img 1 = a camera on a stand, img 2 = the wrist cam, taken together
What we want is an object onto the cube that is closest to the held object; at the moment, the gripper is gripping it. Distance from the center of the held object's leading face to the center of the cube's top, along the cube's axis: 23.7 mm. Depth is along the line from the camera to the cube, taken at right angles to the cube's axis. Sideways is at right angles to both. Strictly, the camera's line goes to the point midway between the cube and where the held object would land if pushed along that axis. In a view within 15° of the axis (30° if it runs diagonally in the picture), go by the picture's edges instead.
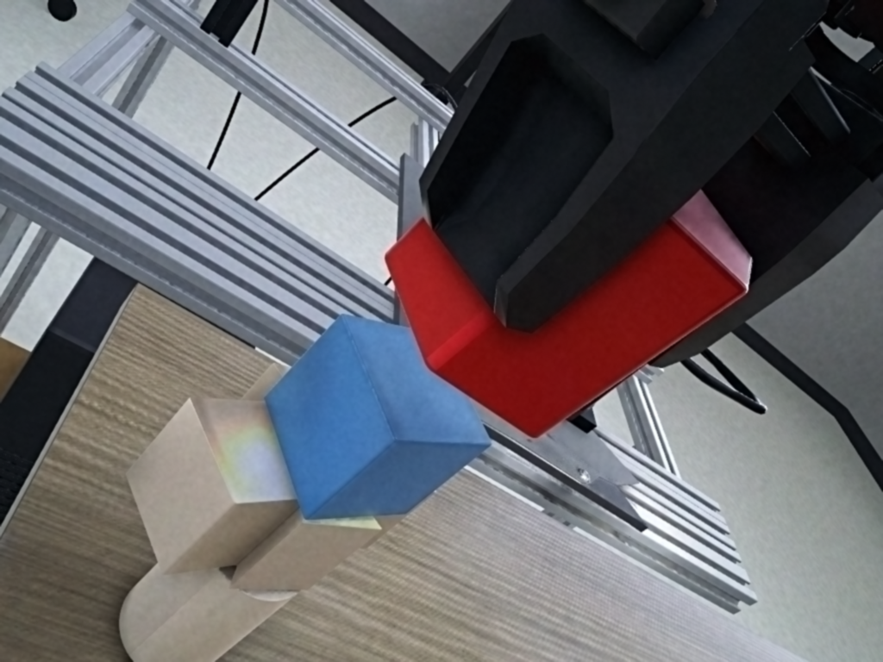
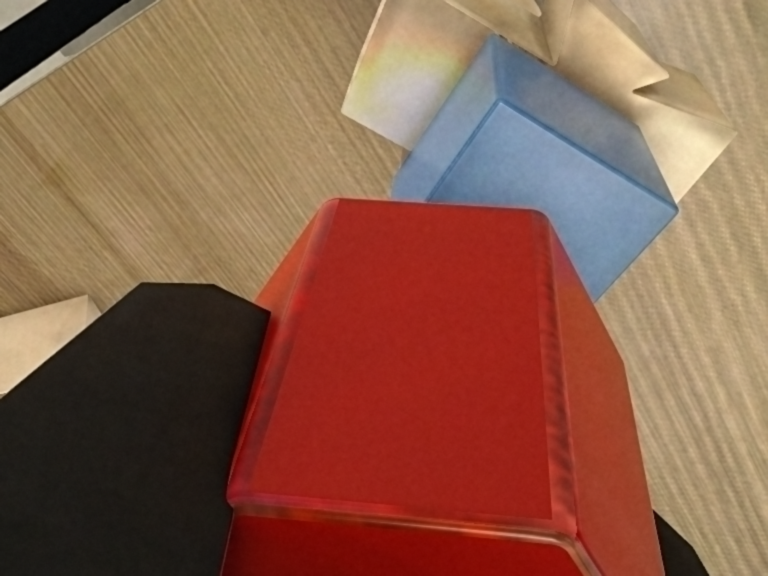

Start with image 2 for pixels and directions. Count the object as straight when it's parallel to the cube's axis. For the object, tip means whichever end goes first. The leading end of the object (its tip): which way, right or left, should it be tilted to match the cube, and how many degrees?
Left, 2°
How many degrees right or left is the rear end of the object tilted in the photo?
2° left.
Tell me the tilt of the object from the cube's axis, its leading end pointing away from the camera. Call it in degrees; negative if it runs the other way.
-2
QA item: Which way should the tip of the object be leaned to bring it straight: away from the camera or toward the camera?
The tip should be leaned 2° away from the camera.
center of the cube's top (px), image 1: [419, 379]
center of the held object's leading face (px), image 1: [480, 329]
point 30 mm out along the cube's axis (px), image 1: [519, 286]
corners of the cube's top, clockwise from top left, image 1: [339, 311], [438, 331], [495, 445], [394, 440]
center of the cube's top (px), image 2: [524, 241]
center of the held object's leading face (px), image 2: [426, 345]
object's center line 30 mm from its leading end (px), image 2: [403, 565]
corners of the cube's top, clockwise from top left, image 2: [498, 95], [684, 211], [544, 361], [375, 268]
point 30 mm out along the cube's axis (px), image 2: [540, 378]
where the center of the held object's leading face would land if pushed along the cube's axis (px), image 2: [433, 244]
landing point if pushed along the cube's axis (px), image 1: [397, 405]
